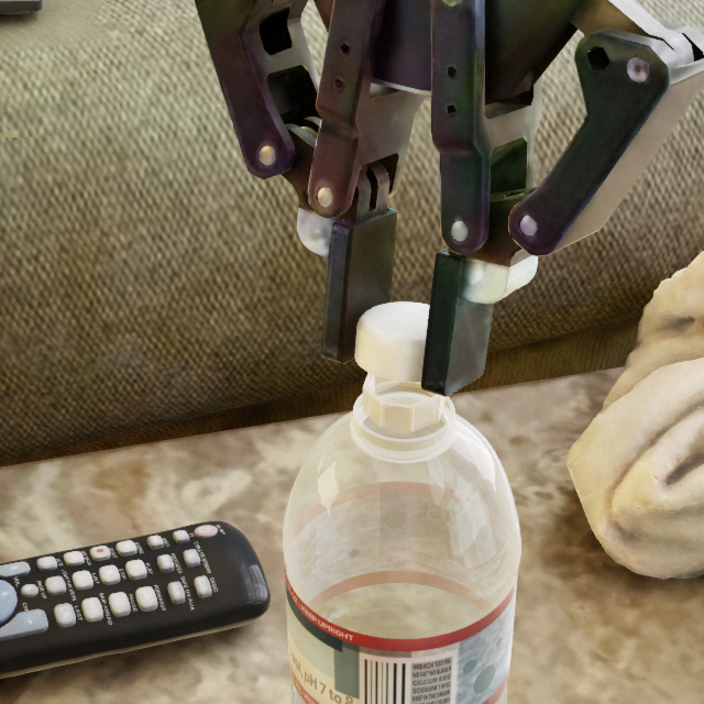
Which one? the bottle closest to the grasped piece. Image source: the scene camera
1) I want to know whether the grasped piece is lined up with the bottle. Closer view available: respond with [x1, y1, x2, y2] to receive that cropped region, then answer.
[340, 310, 520, 490]
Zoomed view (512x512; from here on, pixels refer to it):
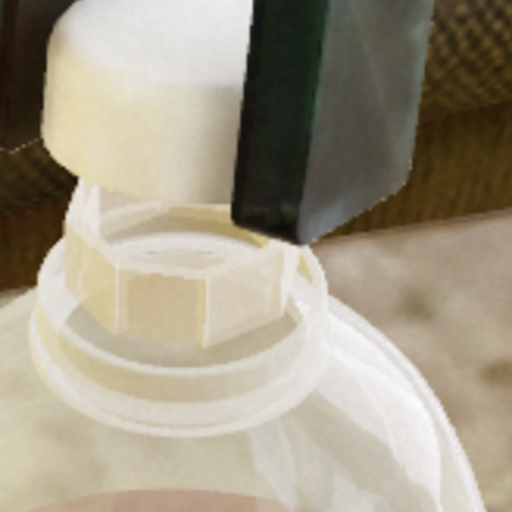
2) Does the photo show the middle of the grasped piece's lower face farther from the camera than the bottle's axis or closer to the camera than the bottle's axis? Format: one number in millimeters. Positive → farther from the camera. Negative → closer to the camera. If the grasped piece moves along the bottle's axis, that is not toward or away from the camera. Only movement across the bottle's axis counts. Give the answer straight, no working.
2.3
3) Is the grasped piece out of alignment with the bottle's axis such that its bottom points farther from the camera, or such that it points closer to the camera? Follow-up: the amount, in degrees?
11 degrees closer
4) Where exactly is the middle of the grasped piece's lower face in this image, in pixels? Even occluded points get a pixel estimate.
(190, 140)
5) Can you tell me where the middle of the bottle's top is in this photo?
(182, 207)
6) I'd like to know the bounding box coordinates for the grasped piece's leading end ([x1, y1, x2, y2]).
[41, 77, 338, 206]
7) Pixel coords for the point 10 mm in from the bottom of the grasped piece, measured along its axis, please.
(196, 39)
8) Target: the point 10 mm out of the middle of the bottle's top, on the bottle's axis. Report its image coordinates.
(184, 117)
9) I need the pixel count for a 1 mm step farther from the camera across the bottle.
6.7
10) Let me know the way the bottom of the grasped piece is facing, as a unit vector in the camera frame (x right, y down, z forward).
[-0.05, 0.90, 0.43]
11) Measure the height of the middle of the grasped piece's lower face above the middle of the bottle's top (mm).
5.8
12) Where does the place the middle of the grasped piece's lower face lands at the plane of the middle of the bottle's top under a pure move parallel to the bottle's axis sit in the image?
(189, 191)
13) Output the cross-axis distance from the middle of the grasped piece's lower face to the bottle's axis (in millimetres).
2.4
